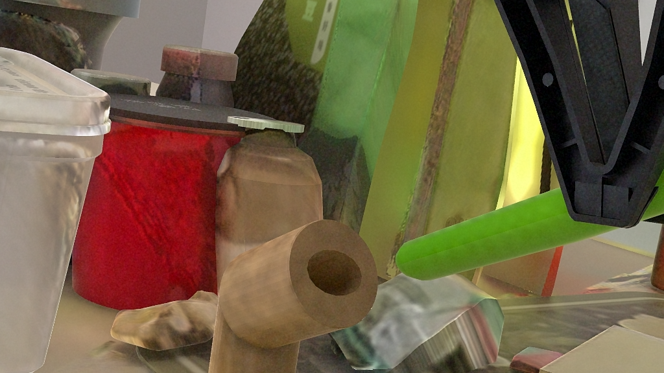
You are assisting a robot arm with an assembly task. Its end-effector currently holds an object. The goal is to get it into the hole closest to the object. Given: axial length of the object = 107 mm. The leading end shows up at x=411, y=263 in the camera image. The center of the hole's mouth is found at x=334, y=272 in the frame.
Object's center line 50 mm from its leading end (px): x=575, y=212
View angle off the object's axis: 48.7 degrees
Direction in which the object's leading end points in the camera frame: [-0.66, 0.28, 0.70]
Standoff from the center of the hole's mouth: 24.1 mm
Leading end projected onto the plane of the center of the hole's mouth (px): x=355, y=282
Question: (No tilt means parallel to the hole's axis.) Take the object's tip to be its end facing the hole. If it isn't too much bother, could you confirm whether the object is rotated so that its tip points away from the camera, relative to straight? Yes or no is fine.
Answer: No
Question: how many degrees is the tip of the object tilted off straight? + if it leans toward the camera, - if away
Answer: +5.5°
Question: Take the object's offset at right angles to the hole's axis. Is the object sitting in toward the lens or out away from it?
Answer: out
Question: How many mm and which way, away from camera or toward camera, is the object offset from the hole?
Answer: 5.6 mm away from the camera.
